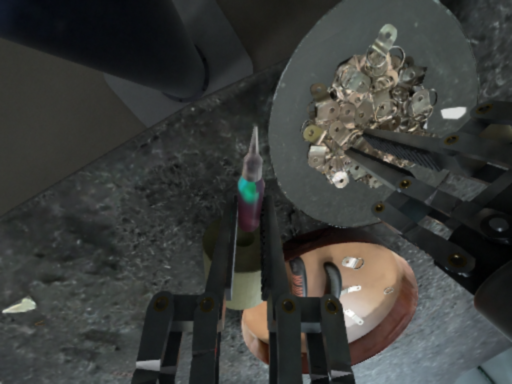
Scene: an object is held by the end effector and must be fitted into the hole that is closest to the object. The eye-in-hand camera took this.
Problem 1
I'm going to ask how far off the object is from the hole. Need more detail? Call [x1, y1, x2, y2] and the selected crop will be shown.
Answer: [190, 150, 330, 290]
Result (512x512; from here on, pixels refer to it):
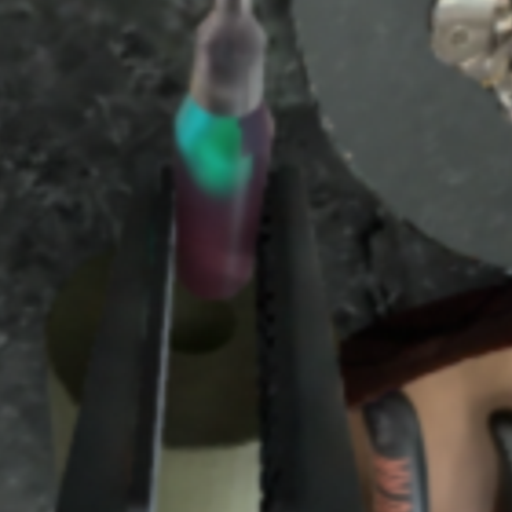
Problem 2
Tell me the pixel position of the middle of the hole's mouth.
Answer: [194, 320]
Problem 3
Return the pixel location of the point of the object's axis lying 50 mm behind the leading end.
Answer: [226, 98]
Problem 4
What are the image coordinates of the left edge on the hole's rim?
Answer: [151, 318]
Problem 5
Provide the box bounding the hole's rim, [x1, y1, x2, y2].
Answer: [150, 290, 236, 354]
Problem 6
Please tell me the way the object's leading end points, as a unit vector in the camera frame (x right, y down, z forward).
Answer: [-0.07, 0.70, 0.71]
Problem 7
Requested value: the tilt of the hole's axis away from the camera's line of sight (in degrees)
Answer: 44°
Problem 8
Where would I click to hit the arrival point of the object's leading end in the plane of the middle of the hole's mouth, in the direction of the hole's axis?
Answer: [208, 315]
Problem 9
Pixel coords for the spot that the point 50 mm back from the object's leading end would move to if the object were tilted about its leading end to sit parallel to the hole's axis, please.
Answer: [229, 63]
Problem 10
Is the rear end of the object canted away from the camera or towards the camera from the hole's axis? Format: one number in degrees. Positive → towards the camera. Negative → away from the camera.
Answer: 13
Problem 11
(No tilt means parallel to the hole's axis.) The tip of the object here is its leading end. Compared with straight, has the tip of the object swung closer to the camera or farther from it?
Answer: farther
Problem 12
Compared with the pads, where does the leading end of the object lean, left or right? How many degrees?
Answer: 0°
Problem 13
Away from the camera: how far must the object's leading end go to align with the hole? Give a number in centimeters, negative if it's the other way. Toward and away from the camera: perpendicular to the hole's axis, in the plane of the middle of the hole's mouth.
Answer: -0.19
